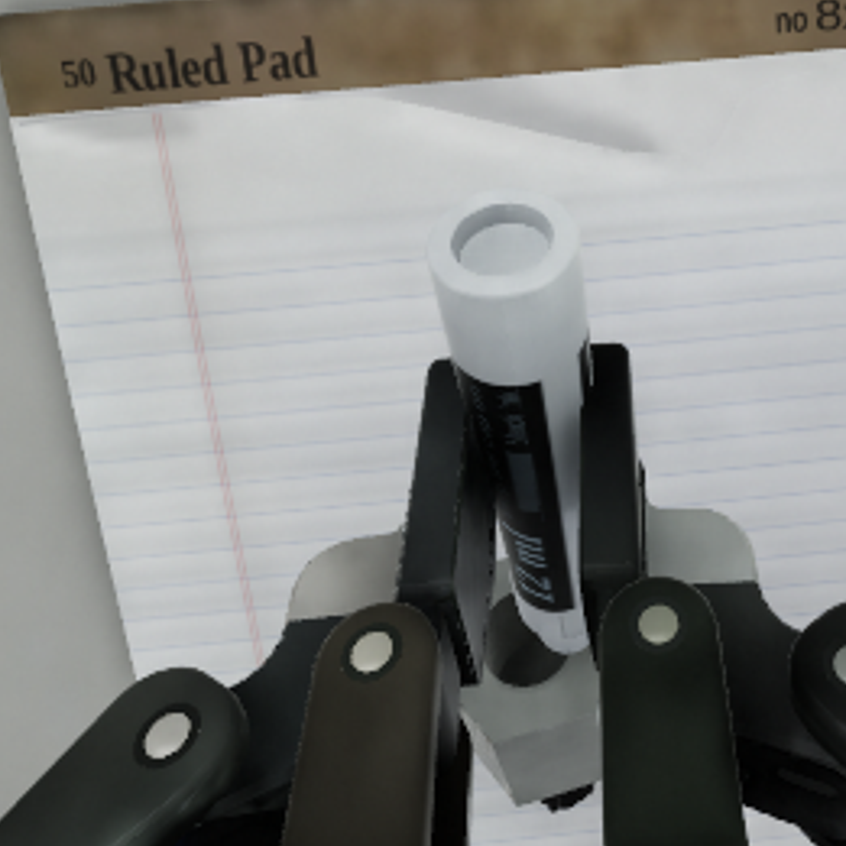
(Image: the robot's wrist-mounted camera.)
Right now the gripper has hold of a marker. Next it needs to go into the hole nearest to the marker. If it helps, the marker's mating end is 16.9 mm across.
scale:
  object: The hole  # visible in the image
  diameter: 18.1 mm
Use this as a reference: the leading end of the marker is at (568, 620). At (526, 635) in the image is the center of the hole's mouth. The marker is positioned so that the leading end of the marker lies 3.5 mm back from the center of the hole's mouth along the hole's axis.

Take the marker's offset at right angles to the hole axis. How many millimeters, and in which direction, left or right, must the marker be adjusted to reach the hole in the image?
8.3 mm, left

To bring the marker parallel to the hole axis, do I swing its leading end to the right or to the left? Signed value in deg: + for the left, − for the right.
0.0

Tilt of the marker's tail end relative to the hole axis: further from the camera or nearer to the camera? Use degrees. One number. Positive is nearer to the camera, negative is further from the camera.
-0.7
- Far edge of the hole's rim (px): (517, 590)
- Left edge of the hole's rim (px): (480, 649)
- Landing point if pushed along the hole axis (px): (569, 627)
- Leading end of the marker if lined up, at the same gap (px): (524, 628)
